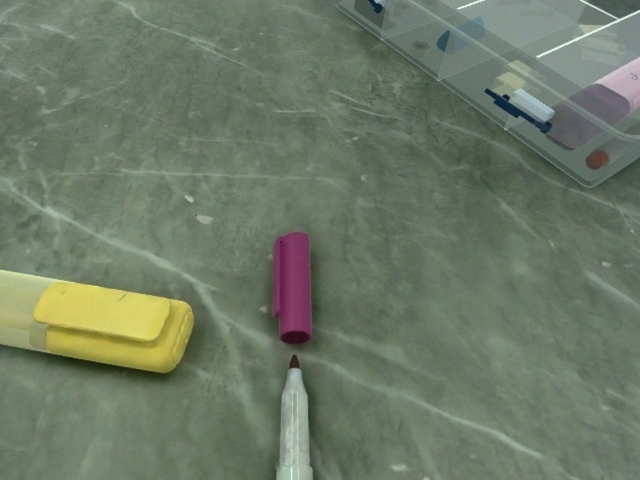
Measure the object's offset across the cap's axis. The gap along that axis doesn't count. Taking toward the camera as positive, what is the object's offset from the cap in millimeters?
-1.5 mm
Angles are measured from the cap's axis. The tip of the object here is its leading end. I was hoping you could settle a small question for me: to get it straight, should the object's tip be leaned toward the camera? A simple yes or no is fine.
Yes
